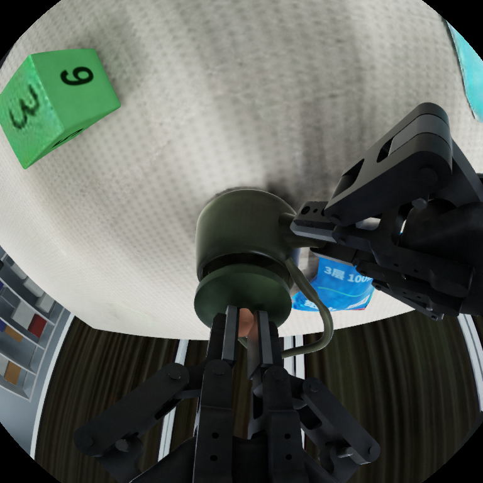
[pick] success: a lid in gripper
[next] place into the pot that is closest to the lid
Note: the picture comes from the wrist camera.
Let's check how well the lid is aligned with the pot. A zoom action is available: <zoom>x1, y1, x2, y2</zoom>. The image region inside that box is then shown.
<zoom>140, 180, 330, 370</zoom>
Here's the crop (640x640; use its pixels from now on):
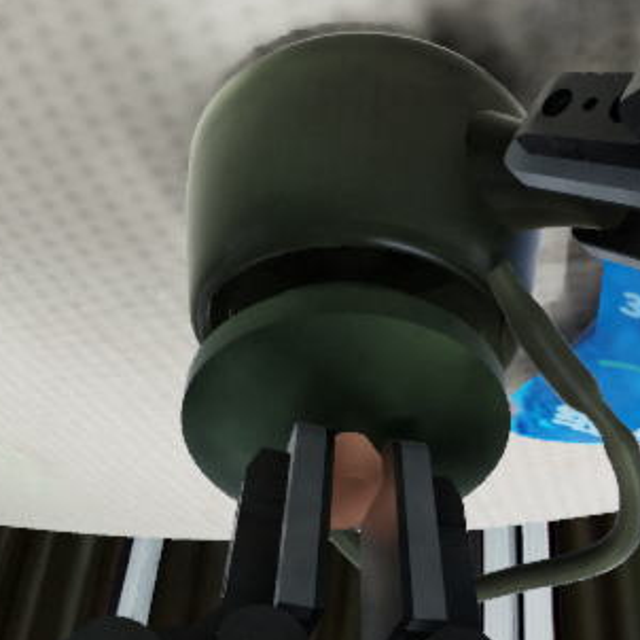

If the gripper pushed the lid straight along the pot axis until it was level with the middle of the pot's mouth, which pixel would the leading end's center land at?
(350, 338)

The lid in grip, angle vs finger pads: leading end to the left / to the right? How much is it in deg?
0°

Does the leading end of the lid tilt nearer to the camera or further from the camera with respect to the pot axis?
Further

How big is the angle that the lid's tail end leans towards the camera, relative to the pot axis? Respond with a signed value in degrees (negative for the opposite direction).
14

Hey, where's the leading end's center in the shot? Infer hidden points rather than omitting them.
(346, 387)

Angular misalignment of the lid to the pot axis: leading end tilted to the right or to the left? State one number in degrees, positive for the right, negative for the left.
-3

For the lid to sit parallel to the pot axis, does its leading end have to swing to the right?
Yes

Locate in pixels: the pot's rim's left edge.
(204, 335)

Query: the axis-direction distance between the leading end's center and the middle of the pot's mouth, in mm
12.9 mm

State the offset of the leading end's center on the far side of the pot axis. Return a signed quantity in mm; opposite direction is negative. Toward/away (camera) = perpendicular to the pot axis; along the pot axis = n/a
-4.1

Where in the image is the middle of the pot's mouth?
(354, 349)

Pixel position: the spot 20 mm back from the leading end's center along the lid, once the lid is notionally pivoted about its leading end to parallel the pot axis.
(339, 472)

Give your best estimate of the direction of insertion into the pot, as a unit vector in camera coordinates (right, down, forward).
[0.07, -0.69, 0.72]

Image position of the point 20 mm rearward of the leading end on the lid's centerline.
(344, 460)
